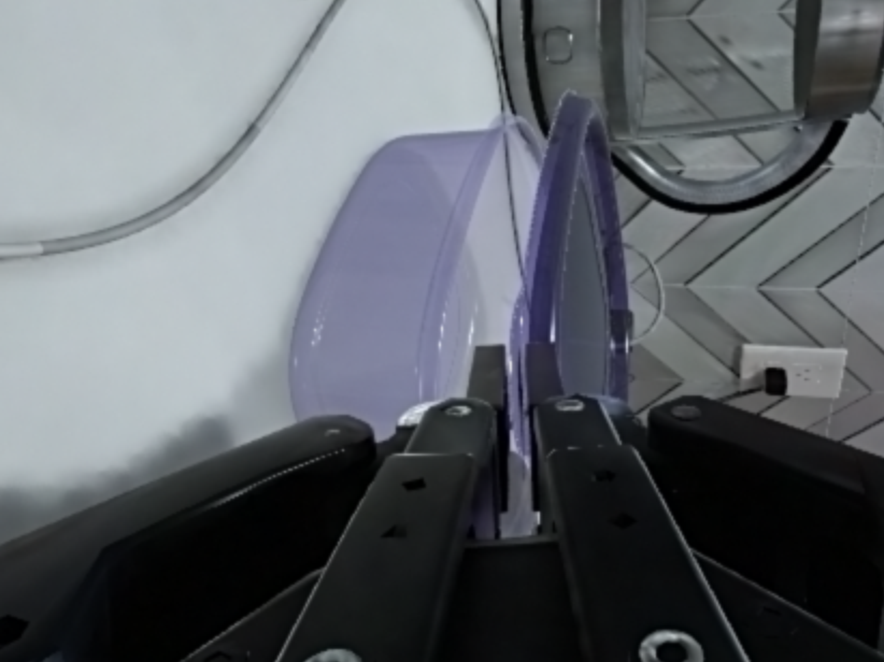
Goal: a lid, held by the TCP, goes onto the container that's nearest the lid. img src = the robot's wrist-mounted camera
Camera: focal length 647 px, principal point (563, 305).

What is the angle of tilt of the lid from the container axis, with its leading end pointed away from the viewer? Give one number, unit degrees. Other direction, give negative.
-1
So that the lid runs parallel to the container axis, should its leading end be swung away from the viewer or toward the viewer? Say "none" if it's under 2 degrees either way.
none
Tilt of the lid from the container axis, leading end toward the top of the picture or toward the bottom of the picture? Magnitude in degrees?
3 degrees down
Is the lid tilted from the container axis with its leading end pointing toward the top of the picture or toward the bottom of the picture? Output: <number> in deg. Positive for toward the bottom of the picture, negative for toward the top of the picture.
3
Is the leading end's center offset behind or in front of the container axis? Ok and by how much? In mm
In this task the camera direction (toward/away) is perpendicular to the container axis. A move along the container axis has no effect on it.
Hard to tell from this view: somewhere between 26.0 mm in front and 12.0 mm in front. I'd look again from closer, or from another side.
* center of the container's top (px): (525, 339)
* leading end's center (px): (581, 342)
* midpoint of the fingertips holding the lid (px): (510, 384)
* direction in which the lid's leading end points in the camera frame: [-0.98, 0.03, 0.20]
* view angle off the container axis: 74 degrees
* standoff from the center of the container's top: 27.7 mm
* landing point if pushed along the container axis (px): (514, 339)
